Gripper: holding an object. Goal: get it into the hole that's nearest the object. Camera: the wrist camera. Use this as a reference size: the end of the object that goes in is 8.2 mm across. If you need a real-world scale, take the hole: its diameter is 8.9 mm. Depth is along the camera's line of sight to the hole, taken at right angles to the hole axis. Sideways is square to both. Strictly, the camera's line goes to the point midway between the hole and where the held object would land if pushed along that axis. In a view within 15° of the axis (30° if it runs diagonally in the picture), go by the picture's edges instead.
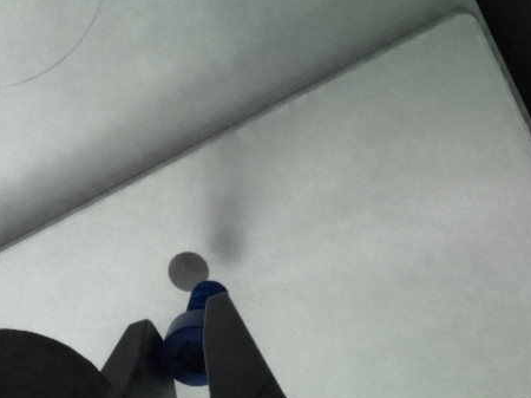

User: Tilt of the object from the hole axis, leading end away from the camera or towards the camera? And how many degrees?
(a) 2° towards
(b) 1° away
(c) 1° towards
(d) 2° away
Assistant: a
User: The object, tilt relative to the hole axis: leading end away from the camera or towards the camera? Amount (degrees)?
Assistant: towards, 2°
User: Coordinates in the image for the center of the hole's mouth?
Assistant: [188, 271]
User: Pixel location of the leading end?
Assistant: [210, 297]
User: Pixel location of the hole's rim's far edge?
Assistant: [178, 288]
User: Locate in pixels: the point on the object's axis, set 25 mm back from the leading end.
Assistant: [195, 348]
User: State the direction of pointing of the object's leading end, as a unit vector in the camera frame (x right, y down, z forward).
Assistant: [0.18, -0.36, 0.91]
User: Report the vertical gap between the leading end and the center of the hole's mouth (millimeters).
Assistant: 8.3 mm
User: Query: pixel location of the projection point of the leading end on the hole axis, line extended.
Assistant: [181, 283]
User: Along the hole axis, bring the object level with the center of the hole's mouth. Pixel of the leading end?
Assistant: [216, 285]
